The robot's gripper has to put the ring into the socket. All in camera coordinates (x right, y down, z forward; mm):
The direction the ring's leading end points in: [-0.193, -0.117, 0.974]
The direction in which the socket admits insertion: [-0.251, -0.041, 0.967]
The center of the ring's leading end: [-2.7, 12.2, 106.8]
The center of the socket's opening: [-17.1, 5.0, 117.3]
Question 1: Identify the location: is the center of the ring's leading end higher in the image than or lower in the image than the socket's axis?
Lower
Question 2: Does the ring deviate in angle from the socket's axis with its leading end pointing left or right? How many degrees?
Right, 3°
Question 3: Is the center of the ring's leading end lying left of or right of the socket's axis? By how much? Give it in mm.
Right, 11 mm
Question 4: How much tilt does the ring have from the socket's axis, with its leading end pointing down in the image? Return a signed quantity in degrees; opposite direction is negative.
-4
